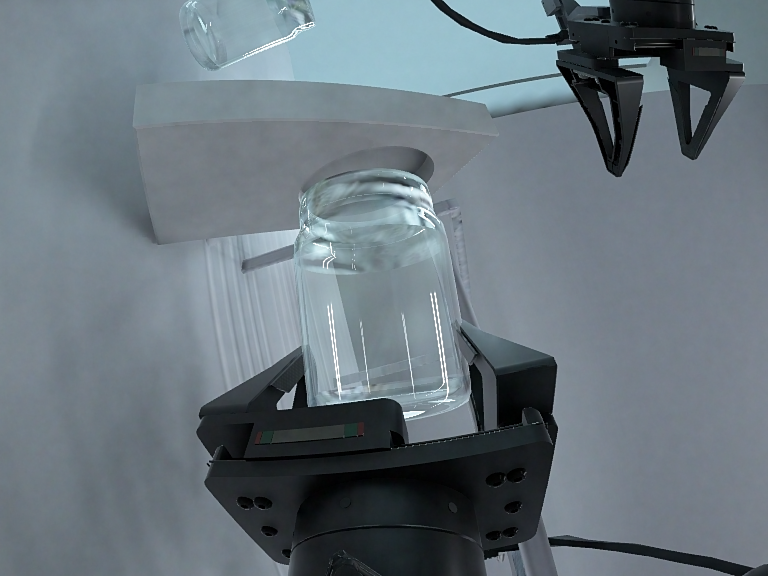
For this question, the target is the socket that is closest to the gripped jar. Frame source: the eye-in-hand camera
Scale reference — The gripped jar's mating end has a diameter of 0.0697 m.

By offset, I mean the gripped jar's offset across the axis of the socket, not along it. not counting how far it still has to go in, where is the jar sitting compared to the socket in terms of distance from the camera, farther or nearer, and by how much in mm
farther, 7 mm
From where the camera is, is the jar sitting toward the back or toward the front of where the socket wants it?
back
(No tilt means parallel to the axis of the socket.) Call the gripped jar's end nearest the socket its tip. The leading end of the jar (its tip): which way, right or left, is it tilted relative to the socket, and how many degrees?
Right, 7°
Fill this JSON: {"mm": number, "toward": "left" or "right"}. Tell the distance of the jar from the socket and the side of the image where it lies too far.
{"mm": 4, "toward": "left"}
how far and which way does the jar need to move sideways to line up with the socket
4 mm right
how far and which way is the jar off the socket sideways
4 mm left
